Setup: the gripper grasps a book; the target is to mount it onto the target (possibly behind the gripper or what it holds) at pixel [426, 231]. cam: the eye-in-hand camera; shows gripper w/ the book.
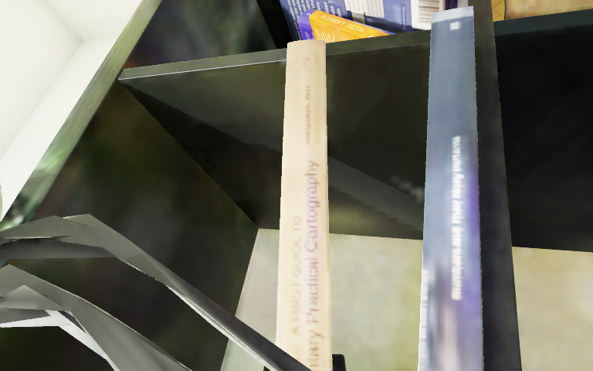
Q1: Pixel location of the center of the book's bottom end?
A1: (328, 240)
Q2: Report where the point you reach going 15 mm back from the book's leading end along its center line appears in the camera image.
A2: (309, 240)
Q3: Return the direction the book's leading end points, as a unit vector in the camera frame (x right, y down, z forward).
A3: [1.00, -0.01, -0.08]
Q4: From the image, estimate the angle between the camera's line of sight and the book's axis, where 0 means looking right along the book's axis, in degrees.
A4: 89
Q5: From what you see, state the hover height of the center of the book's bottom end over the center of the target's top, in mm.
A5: 70.6
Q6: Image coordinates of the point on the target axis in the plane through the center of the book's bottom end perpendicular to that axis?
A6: (332, 225)
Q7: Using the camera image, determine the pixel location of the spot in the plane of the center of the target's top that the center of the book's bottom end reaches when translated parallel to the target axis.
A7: (426, 248)
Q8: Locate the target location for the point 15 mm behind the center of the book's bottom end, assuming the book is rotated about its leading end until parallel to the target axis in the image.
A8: (310, 239)
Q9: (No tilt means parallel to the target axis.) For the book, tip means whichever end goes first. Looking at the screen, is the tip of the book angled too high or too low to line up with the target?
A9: Too high
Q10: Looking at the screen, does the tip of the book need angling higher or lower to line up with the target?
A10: Lower
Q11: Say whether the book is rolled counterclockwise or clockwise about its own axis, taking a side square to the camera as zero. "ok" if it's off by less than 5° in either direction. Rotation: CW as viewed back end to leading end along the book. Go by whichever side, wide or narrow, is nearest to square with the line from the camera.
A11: counterclockwise
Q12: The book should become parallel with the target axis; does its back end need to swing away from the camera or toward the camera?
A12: away
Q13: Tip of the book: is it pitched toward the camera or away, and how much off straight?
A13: Away, 16°
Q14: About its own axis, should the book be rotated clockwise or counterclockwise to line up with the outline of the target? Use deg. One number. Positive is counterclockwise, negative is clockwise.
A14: +1
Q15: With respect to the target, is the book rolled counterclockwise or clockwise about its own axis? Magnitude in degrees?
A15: 1° clockwise
